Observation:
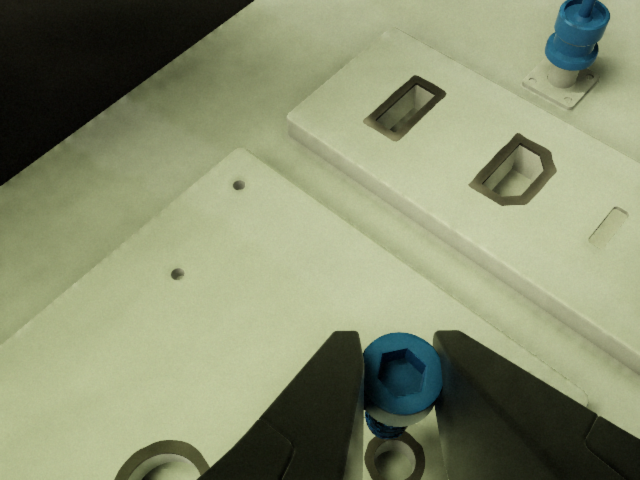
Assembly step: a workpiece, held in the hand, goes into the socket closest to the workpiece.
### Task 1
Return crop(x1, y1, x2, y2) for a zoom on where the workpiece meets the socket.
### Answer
crop(260, 270, 470, 480)
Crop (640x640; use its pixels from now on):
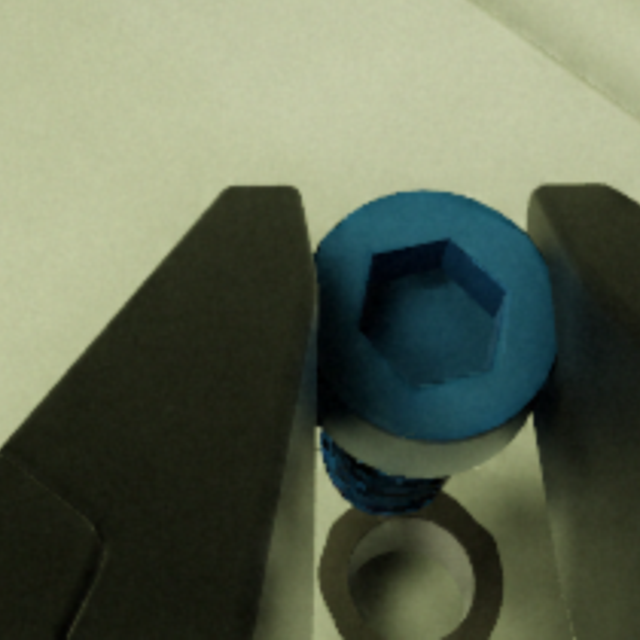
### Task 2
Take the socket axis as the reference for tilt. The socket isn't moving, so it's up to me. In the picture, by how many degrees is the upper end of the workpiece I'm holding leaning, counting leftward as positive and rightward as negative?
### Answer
-2°
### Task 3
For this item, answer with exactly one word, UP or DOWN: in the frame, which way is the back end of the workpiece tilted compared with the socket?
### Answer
DOWN
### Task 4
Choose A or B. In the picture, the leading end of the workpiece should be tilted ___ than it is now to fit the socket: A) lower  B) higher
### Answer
A
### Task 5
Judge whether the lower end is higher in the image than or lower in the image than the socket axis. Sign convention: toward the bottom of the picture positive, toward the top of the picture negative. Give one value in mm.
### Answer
-3.0
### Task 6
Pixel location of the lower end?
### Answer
x=386, y=447
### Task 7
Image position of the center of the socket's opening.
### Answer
x=411, y=578
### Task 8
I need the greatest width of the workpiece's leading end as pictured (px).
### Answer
139
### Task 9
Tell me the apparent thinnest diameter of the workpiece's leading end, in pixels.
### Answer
132
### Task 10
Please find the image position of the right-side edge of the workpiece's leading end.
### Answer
x=454, y=447
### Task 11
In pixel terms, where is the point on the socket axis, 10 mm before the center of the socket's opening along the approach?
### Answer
x=419, y=540
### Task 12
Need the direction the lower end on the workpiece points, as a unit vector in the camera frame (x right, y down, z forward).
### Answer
[0.01, 0.47, 0.88]
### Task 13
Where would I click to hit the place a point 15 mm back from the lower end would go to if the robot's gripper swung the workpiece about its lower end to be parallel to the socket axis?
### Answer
x=398, y=366
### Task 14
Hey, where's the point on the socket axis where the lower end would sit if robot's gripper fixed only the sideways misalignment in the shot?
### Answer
x=429, y=495
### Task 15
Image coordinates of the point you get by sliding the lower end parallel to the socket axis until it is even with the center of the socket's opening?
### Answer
x=373, y=535
